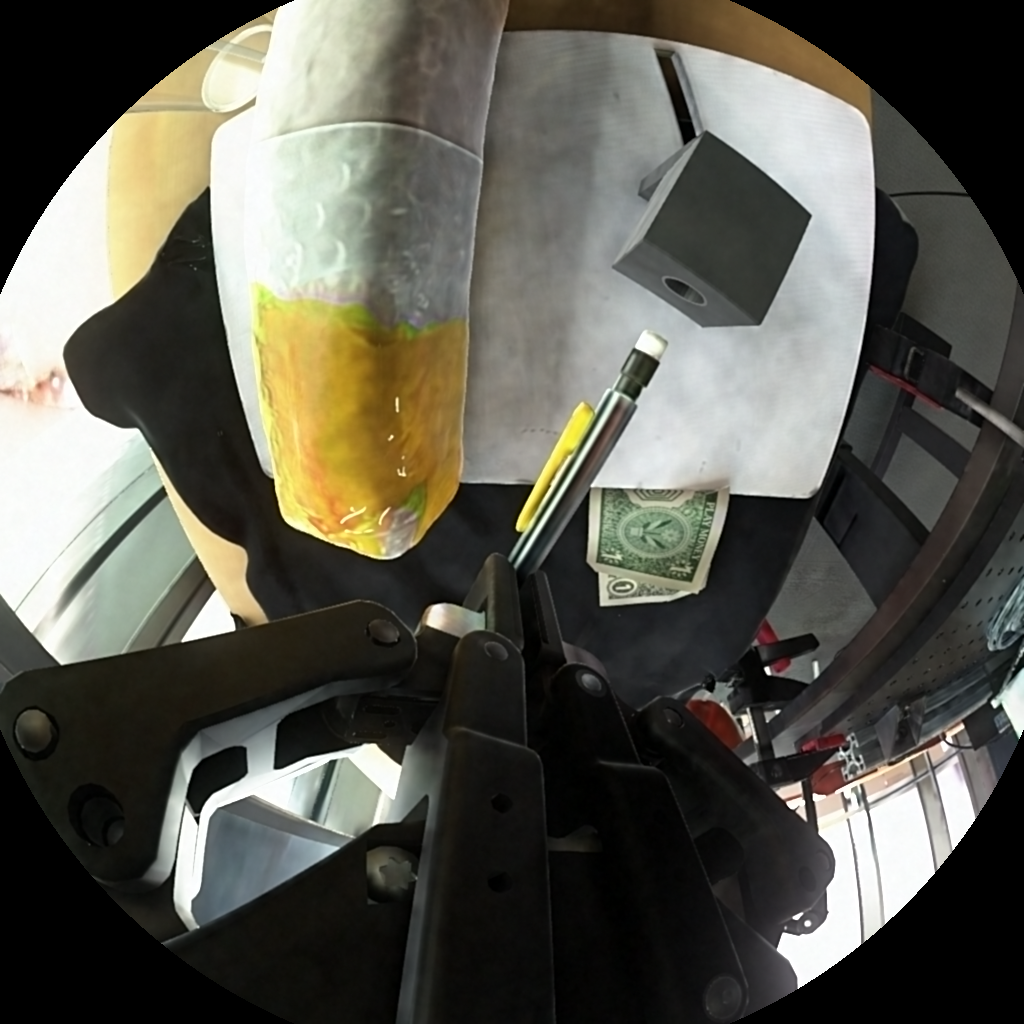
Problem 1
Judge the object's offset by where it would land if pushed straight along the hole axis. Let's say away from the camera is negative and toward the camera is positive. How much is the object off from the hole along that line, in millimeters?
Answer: -1.8 mm
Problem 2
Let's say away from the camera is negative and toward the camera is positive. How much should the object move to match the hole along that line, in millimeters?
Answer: +1.8 mm
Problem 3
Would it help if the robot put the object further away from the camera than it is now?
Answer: No
